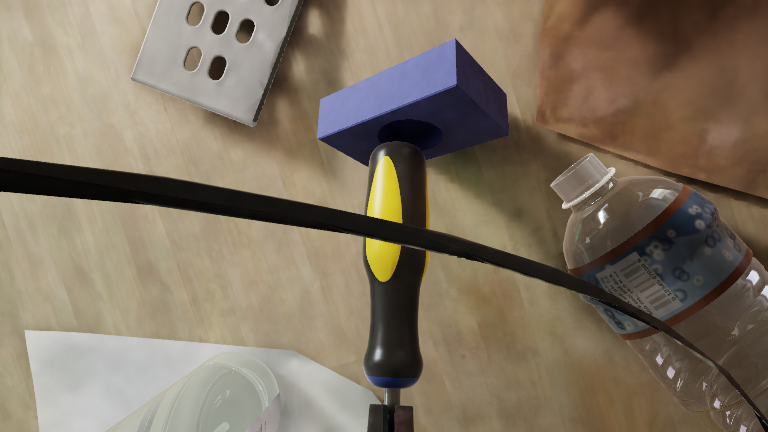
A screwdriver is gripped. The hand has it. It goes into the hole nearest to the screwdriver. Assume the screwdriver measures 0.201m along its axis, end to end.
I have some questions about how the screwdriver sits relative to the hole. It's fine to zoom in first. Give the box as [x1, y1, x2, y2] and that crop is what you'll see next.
[290, 60, 560, 330]
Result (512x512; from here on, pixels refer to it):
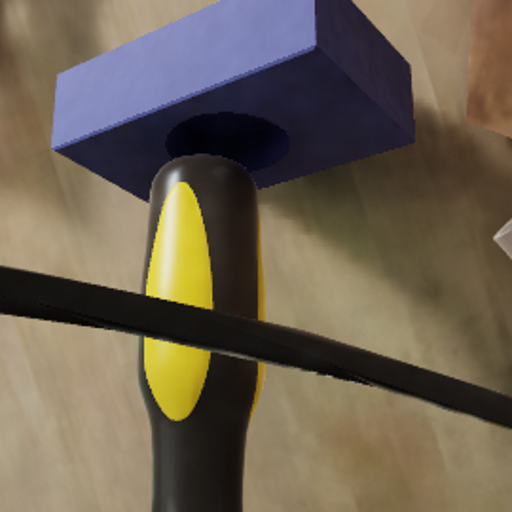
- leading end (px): (204, 163)
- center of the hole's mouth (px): (227, 145)
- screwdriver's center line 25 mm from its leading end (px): (202, 269)
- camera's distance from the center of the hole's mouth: 21.5 cm
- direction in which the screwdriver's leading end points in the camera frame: [0.03, -0.97, 0.26]
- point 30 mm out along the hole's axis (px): (226, 267)
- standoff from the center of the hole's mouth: 4.7 mm
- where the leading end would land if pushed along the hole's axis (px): (204, 145)
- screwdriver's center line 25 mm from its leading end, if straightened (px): (202, 266)

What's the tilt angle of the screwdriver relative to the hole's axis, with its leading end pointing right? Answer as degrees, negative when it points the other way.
0.3

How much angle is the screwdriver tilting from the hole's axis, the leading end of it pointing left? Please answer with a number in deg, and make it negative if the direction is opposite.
-0.3

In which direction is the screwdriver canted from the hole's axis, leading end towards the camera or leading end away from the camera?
towards

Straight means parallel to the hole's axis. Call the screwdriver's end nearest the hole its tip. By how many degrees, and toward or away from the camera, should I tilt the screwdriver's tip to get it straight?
4.9 degrees, away from the camera.
